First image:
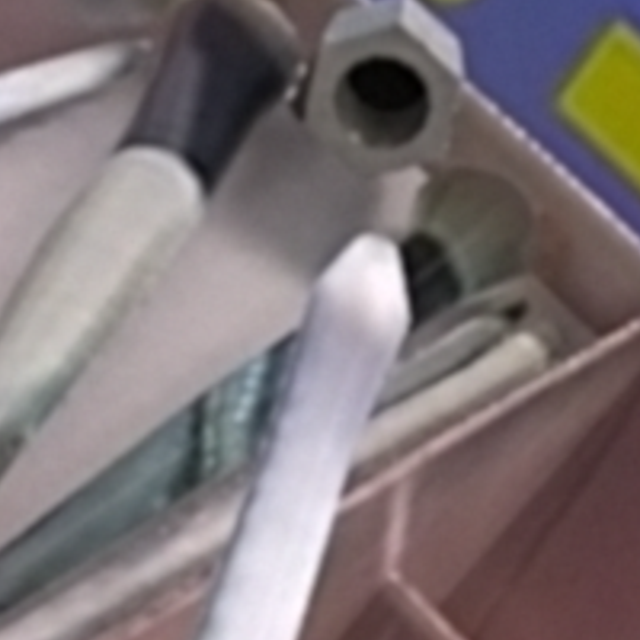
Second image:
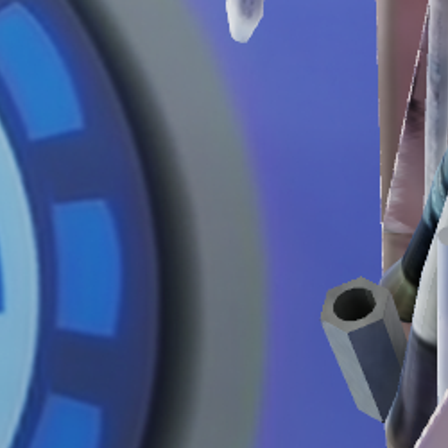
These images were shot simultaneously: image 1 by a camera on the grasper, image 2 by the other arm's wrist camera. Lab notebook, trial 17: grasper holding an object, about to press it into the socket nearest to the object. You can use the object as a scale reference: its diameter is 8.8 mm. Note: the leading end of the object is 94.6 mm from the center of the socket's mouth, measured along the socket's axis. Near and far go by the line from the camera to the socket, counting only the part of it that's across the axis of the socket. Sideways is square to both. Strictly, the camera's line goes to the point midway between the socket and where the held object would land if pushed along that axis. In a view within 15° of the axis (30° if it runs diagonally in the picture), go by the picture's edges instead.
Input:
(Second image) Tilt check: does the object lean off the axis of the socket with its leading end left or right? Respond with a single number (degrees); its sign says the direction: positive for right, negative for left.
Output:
-28
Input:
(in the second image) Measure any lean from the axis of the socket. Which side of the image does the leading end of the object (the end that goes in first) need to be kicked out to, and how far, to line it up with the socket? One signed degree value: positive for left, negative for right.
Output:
-28°
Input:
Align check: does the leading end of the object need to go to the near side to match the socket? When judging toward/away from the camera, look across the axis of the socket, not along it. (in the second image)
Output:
yes
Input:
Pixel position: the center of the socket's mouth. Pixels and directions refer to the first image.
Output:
[382, 102]
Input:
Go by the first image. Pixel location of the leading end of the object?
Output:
[375, 251]
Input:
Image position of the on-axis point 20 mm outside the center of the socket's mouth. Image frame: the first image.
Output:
[377, 126]
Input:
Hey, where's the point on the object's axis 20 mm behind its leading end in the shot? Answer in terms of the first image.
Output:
[320, 415]
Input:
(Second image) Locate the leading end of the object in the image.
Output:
[239, 37]
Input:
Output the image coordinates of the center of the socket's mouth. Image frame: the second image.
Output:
[354, 304]
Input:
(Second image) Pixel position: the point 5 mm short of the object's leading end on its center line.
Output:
[242, 19]
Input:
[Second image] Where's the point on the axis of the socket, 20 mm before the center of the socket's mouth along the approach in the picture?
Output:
[337, 258]
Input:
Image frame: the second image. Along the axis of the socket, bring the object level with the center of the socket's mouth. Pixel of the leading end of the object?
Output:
[344, 304]
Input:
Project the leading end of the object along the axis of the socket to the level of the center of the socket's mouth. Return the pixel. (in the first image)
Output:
[398, 86]
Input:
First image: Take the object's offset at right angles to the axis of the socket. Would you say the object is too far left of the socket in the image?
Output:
No
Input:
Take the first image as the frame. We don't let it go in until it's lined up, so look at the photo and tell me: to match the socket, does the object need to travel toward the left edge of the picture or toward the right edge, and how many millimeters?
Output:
Toward the left edge, 2.3 mm
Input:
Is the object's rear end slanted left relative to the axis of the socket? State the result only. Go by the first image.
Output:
yes
